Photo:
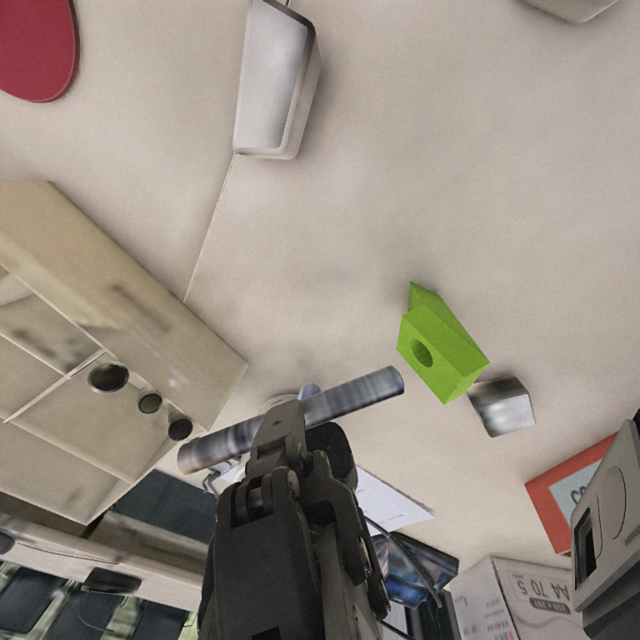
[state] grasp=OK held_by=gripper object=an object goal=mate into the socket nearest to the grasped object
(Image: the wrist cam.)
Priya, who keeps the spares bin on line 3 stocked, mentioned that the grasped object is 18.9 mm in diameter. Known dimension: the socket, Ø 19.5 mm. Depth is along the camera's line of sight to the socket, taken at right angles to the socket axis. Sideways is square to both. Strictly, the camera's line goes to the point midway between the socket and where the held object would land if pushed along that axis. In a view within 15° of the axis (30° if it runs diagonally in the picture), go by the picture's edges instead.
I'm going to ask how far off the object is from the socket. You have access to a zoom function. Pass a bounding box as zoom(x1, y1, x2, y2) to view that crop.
zoom(280, 290, 460, 470)
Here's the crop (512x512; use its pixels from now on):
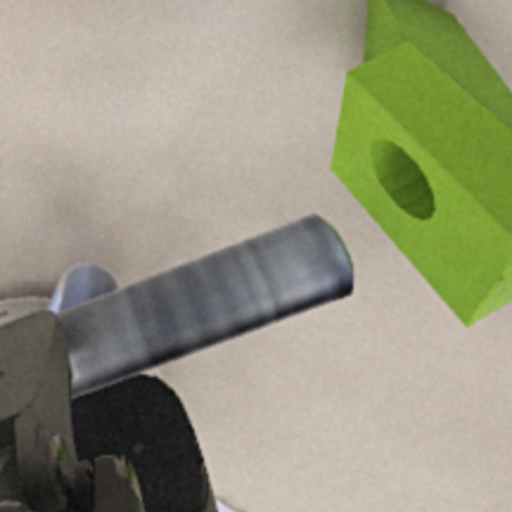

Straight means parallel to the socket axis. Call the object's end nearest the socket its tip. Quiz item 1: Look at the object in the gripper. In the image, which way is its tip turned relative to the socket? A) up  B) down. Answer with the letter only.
B

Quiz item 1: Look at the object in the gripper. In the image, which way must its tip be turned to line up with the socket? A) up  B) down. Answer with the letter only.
A

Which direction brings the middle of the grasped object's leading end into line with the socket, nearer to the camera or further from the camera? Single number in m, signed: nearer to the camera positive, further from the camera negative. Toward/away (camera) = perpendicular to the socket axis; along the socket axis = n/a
0.0095

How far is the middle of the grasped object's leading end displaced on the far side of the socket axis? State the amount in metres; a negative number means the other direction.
0.0095

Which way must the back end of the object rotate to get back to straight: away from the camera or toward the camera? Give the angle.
Toward the camera, 4°

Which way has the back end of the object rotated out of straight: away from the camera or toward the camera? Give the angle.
Away from the camera, 4°

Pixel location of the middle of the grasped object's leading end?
x=338, y=250

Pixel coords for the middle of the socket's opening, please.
x=401, y=179

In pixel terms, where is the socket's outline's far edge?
x=384, y=189

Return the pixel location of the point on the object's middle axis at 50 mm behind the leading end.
x=130, y=329

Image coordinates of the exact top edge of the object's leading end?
x=321, y=213

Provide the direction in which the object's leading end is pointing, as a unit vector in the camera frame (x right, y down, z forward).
[0.94, -0.34, 0.04]

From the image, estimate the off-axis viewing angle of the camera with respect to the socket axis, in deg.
64°

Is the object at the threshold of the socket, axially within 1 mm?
No

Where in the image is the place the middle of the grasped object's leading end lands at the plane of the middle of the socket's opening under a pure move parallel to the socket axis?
x=402, y=214
